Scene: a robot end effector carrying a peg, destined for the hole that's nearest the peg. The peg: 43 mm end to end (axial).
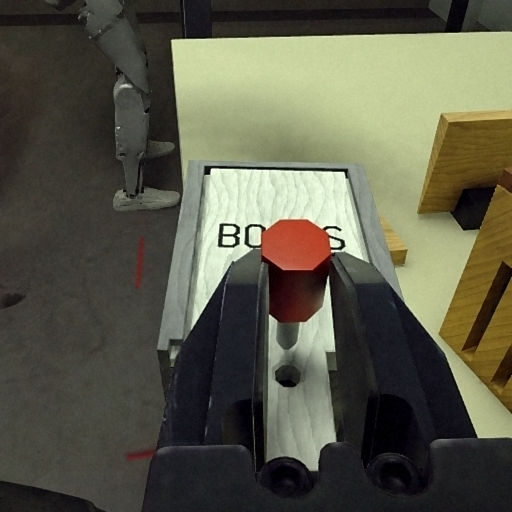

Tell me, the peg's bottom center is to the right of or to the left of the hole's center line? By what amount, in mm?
1 mm left
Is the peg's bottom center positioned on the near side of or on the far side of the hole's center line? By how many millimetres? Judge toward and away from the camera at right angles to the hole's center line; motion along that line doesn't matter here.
7 mm to the far side
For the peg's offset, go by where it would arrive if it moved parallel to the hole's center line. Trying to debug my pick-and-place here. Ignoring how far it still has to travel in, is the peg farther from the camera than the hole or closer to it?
Farther
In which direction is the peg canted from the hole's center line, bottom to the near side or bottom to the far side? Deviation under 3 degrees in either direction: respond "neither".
Far side
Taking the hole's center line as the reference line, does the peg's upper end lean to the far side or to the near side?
Near side
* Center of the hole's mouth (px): (288, 373)
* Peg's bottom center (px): (286, 345)
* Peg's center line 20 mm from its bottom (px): (290, 304)
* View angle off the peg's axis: 30.7 degrees
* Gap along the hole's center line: 3 mm
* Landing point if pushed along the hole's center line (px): (285, 352)
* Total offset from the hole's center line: 7 mm
